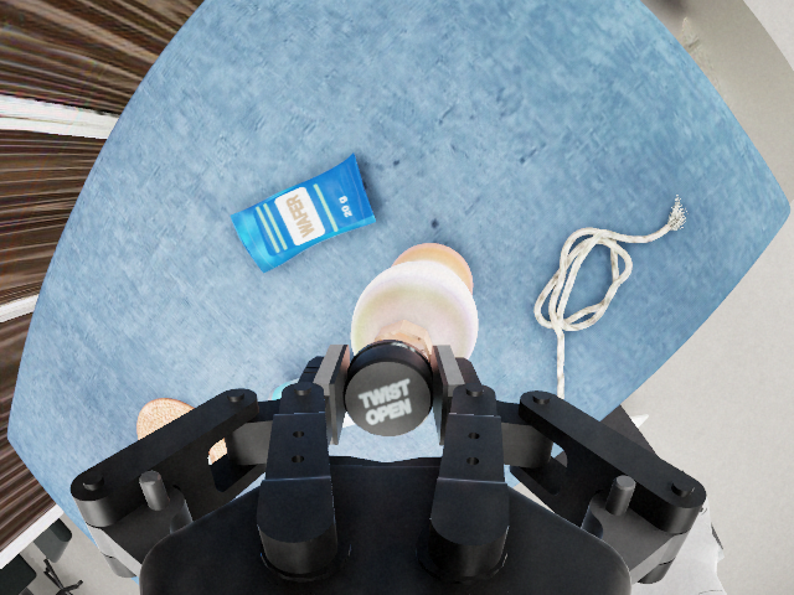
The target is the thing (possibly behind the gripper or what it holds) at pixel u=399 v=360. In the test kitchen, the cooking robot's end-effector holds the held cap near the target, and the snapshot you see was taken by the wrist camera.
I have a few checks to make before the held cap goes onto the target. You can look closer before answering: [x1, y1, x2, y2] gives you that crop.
[330, 320, 460, 450]
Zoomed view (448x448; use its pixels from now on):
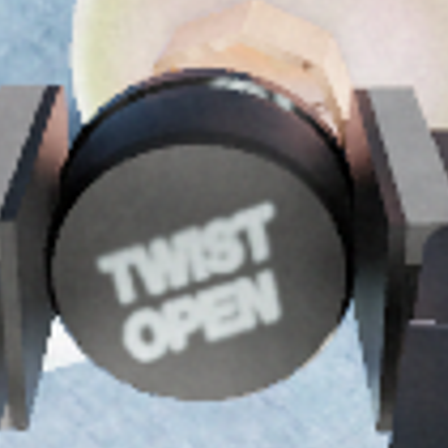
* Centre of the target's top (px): (240, 140)
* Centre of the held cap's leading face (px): (206, 207)
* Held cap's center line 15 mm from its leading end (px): (203, 270)
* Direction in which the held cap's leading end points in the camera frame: [0.00, -0.24, 0.97]
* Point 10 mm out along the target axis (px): (229, 172)
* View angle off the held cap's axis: 25.3°
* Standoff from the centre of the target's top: 15.3 mm
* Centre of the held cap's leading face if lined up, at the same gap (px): (222, 191)
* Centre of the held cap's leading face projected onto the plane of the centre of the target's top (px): (225, 154)
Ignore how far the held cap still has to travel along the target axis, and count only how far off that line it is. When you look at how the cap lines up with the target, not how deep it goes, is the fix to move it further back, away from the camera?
No
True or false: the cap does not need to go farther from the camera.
True
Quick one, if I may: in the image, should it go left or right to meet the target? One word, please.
right
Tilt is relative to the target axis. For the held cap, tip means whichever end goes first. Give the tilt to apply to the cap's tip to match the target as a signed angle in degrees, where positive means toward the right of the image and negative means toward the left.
+7.2°
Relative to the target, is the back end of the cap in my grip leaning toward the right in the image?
Yes
